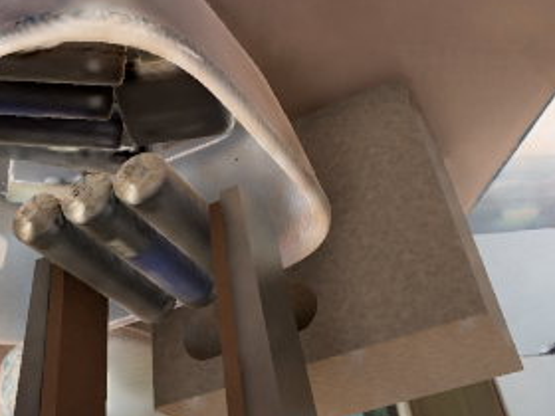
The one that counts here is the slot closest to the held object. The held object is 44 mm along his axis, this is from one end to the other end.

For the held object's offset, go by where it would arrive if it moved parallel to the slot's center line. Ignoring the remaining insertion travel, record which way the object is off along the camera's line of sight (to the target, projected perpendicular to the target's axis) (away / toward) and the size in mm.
Away, 6 mm

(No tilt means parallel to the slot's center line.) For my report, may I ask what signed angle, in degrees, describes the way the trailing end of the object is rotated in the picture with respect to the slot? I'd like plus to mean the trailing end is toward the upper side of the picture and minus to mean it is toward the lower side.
+2°

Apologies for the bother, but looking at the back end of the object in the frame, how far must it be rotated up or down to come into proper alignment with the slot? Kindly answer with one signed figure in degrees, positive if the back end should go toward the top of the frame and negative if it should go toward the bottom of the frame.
-2°

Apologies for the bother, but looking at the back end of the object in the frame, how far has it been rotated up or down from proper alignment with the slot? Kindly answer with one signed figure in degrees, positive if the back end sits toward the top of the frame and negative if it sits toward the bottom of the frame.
+2°
